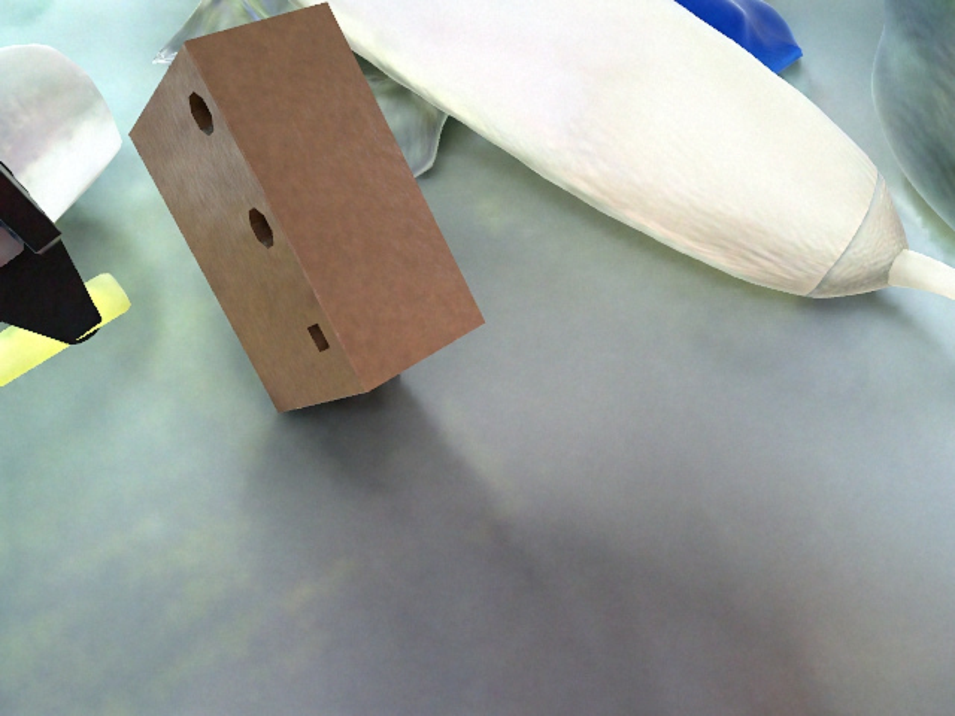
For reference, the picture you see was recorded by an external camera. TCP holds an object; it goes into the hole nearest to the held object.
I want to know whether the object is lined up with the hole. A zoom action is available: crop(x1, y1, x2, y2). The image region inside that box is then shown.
crop(0, 100, 370, 470)
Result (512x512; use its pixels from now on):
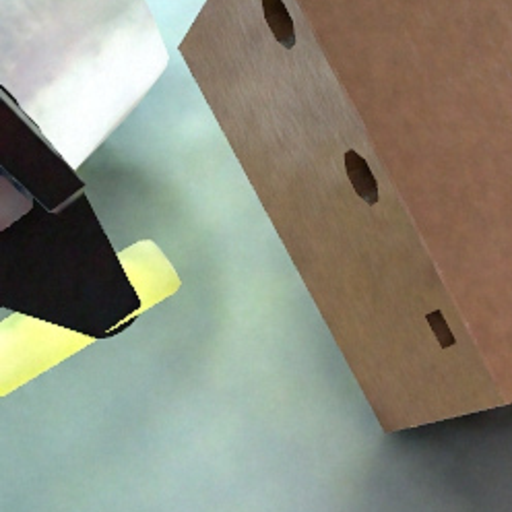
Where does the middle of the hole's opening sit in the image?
[361, 177]
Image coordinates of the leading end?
[169, 259]
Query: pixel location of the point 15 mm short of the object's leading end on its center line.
[72, 317]
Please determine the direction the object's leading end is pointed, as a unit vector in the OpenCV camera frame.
[0.74, -0.56, 0.38]
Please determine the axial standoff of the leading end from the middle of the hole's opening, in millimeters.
32.1
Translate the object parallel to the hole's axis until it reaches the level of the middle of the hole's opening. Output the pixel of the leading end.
[361, 177]
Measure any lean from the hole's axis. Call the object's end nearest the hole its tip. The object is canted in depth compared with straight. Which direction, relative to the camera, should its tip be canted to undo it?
Away from the camera
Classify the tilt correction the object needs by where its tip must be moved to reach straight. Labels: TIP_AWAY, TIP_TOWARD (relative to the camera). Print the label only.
TIP_AWAY
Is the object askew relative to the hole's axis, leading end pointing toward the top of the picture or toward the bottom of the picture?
up
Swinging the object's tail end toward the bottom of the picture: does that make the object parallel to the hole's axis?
no
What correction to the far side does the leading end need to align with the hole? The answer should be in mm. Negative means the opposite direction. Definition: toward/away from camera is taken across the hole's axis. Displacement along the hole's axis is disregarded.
0.1
